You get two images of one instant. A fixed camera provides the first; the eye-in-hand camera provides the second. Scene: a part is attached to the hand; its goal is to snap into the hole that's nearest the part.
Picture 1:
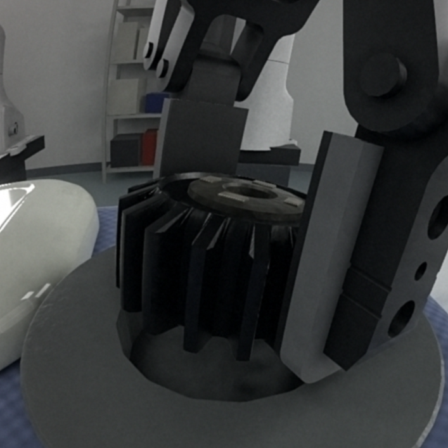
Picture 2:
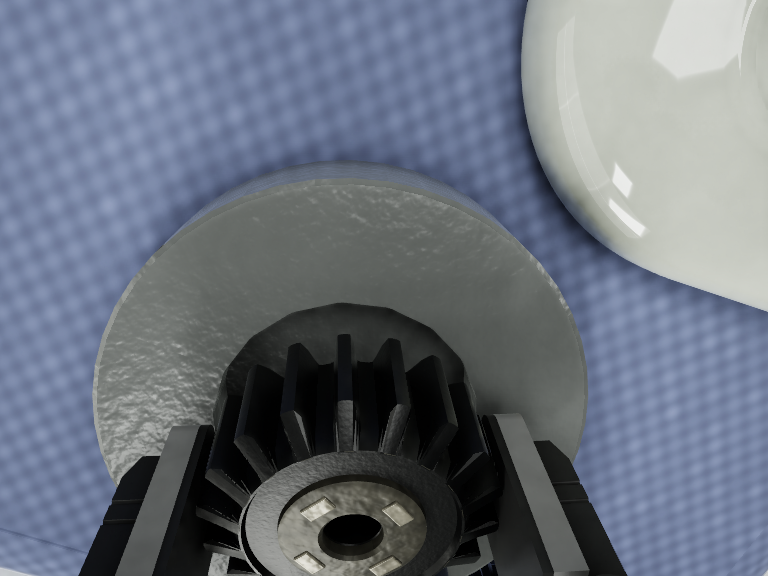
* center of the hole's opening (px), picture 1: [231, 309]
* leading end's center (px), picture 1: [231, 288]
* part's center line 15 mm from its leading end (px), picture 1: [242, 225]
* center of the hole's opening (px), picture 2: [347, 424]
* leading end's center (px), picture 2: [350, 441]
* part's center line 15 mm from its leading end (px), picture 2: [351, 501]
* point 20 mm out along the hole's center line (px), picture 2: [347, 488]
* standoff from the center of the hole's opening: 5.3 mm
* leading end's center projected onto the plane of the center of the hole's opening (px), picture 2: [350, 426]
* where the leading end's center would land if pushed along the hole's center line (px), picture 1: [231, 307]

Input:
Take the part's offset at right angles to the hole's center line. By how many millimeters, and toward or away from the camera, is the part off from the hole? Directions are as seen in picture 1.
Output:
0.7 mm away from the camera.

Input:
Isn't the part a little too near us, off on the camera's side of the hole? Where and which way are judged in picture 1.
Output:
No

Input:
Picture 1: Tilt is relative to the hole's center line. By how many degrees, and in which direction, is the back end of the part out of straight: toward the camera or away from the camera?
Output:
5°, away from the camera

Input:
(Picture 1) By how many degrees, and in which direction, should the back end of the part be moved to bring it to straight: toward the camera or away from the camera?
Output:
5°, toward the camera

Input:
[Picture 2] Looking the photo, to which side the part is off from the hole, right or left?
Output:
Right

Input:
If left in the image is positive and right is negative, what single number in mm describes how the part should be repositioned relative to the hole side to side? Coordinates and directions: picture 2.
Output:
+0.6 mm
